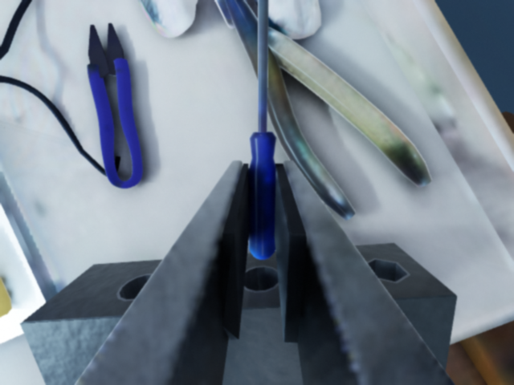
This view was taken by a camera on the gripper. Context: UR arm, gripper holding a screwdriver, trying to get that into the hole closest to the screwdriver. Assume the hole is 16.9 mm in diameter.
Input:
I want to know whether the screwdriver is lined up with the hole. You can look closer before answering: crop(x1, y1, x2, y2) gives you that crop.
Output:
crop(190, 130, 370, 310)
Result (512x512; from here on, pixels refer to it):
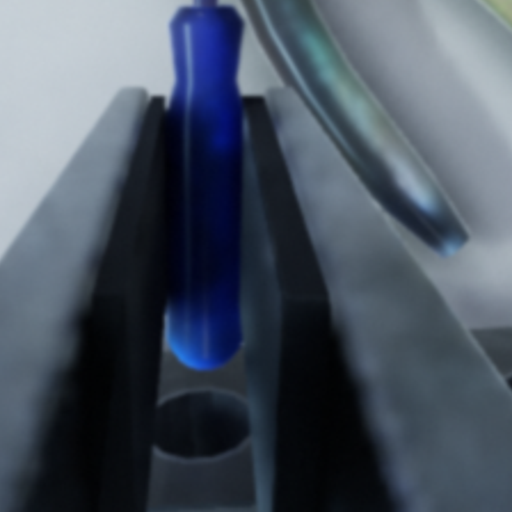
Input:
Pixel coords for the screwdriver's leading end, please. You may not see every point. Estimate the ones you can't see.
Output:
(204, 353)
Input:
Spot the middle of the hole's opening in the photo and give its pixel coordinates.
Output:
(199, 422)
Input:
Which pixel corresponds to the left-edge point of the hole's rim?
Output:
(145, 427)
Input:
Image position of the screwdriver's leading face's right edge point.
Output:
(237, 352)
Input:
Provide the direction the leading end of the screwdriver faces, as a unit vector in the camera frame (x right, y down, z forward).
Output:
[0.00, 0.94, 0.33]
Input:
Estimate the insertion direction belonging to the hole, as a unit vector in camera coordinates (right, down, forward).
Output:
[0.09, 0.96, 0.25]
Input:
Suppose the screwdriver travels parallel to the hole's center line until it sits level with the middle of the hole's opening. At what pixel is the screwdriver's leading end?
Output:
(211, 423)
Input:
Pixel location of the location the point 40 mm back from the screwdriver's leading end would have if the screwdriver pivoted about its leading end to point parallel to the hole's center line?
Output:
(180, 84)
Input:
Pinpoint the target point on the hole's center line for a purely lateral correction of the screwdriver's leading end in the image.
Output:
(193, 352)
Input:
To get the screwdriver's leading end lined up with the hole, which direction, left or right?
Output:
left
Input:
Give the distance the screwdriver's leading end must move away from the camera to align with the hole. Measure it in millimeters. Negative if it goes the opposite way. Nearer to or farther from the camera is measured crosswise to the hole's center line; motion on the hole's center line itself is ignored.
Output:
0.7
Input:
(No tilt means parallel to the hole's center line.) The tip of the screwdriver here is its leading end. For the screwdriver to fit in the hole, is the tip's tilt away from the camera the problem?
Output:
Yes
